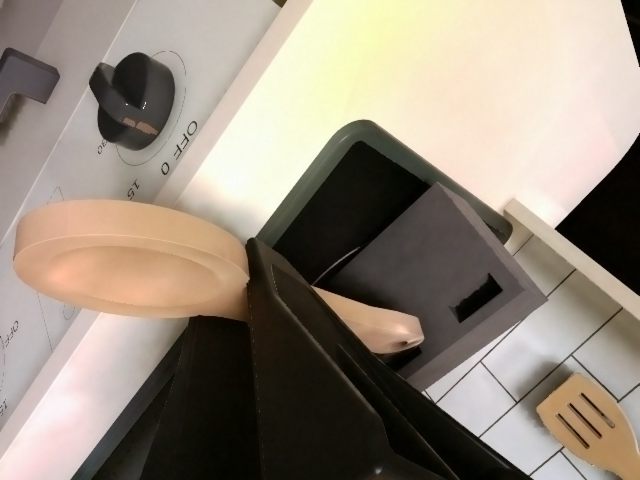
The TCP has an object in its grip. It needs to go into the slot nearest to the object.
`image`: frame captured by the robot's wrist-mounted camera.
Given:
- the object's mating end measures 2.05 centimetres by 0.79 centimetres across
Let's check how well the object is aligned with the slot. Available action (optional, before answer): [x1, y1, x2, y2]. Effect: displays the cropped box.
[290, 250, 510, 470]
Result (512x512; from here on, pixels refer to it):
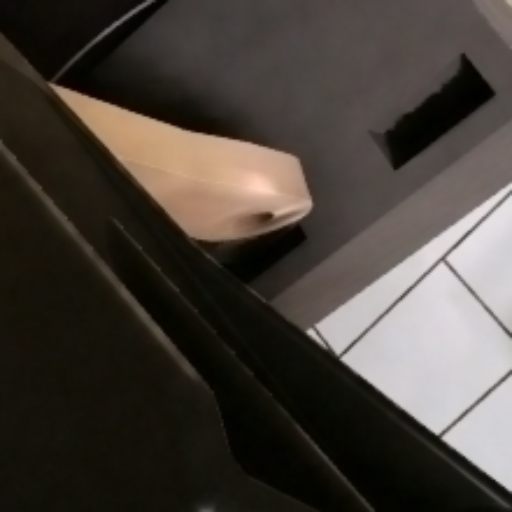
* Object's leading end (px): (274, 206)
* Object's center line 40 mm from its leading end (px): (149, 170)
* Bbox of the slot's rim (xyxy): [197, 195, 307, 304]
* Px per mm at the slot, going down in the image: 5.6
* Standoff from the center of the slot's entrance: 0.82 cm
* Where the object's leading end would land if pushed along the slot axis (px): (296, 208)
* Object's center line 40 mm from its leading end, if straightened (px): (144, 191)
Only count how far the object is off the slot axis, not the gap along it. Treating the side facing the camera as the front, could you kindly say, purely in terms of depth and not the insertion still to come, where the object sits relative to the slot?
In front of it
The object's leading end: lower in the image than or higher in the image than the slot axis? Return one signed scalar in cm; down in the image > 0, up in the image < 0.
-0.81
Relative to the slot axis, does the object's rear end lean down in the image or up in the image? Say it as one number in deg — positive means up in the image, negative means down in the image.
5
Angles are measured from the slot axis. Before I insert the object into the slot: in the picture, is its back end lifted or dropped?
Lifted
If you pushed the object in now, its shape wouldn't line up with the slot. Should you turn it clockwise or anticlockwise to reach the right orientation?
Turn it anticlockwise.
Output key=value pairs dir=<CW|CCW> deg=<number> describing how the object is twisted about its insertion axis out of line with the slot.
dir=CW deg=15
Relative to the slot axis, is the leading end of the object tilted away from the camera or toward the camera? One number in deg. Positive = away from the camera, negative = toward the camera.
1
